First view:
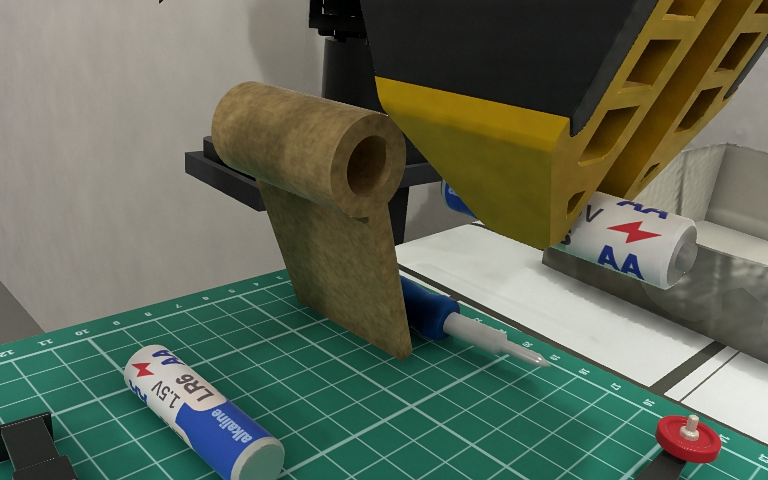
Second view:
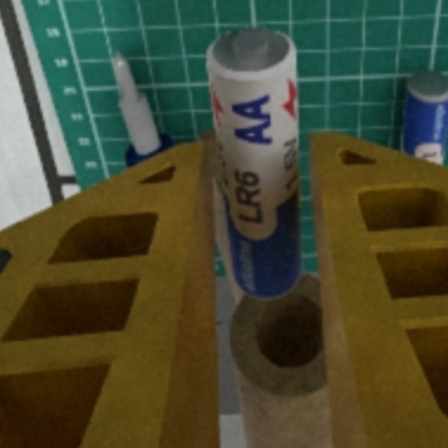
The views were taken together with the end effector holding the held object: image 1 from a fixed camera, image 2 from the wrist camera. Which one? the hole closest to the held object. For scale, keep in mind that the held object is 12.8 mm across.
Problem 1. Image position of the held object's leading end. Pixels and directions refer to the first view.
(457, 180)

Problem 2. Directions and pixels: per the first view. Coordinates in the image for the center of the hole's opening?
(370, 166)

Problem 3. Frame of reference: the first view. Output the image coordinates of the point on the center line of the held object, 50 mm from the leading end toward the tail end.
(686, 257)

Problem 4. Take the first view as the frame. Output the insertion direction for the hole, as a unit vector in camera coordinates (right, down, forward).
[-0.71, -0.30, 0.63]

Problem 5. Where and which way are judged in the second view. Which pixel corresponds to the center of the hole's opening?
(290, 328)

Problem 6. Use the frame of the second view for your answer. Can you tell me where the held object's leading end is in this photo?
(267, 270)

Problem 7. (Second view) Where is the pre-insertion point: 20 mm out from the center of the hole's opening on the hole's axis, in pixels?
(286, 269)

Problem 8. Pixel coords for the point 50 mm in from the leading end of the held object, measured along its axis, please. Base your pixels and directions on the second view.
(250, 44)

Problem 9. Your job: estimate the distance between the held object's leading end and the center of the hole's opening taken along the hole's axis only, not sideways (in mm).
23.3 mm

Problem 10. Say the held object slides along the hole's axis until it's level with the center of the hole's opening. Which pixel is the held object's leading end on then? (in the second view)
(274, 340)

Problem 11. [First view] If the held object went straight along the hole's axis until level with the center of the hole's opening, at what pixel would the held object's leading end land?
(381, 156)

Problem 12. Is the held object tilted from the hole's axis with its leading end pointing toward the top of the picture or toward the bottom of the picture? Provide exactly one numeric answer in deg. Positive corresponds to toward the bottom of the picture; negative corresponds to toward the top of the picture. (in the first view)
-1.1

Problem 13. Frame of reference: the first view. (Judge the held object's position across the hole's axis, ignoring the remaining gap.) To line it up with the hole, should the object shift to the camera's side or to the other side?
the camera's side

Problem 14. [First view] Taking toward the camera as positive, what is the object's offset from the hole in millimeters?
-2.6 mm

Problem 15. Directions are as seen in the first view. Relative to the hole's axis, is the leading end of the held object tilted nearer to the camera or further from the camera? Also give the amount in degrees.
Further, 0.2°

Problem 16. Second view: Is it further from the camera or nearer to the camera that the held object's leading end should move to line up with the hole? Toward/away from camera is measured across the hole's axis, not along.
Further

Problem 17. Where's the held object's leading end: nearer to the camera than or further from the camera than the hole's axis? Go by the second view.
Nearer
